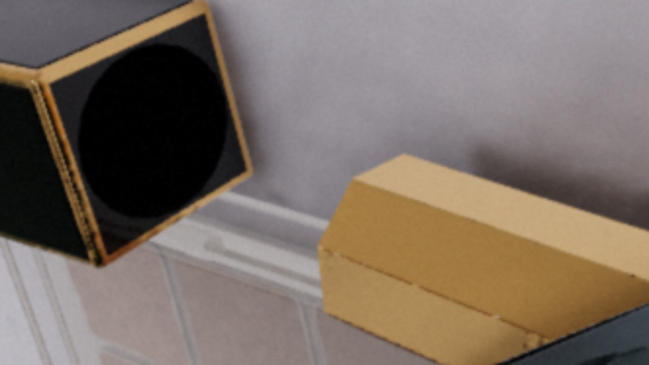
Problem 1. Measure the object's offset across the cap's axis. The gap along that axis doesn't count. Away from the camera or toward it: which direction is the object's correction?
Toward the camera.

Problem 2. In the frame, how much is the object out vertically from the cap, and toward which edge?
5.5 mm, toward the bottom edge

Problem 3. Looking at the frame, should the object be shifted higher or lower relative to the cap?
Higher

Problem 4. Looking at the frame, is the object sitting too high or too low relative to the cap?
Too low

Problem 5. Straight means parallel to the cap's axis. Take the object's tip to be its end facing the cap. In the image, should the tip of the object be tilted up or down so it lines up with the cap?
down

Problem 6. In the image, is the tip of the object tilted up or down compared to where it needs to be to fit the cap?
up

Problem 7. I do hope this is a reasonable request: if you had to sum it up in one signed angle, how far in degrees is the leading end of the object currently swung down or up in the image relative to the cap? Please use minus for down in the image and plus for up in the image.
+5°

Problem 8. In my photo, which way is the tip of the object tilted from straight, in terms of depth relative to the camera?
Away from the camera
